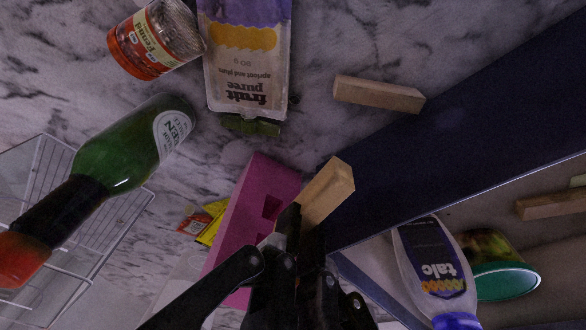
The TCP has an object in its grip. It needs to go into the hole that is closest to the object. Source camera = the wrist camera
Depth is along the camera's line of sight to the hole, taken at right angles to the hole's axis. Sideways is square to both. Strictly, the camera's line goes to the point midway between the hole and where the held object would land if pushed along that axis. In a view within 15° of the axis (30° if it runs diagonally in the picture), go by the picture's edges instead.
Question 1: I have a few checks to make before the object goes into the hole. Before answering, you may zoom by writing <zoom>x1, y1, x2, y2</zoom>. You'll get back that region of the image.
<zoom>240, 170, 390, 320</zoom>
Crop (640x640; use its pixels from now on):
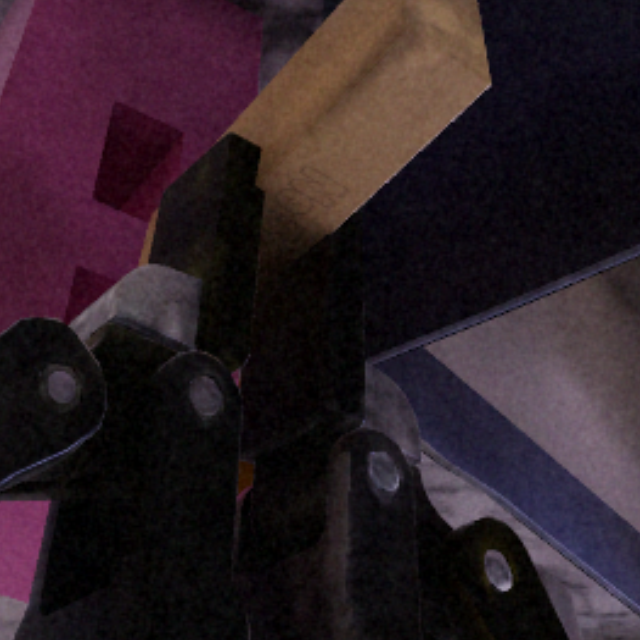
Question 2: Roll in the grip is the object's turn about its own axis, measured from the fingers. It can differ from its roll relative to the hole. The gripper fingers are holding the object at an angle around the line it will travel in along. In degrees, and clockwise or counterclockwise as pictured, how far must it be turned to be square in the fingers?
6 degrees, counterclockwise
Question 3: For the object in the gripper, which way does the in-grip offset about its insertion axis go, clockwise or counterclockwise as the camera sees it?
clockwise
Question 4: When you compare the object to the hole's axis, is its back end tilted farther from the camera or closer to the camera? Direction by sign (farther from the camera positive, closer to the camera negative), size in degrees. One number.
4
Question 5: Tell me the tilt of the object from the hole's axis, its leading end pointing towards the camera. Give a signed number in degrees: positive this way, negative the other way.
4
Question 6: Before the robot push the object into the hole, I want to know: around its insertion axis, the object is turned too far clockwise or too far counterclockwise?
Too far clockwise
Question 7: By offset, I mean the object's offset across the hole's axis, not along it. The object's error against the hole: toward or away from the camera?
Away
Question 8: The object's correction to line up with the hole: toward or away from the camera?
Toward
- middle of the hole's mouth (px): (106, 348)
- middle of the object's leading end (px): (171, 283)
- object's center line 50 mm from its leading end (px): (337, 114)
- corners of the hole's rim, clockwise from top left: (76, 264), (160, 299), (139, 441), (43, 406)
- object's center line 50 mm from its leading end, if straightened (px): (329, 124)
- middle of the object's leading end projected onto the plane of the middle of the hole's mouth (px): (117, 339)
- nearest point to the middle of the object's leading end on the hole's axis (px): (160, 293)
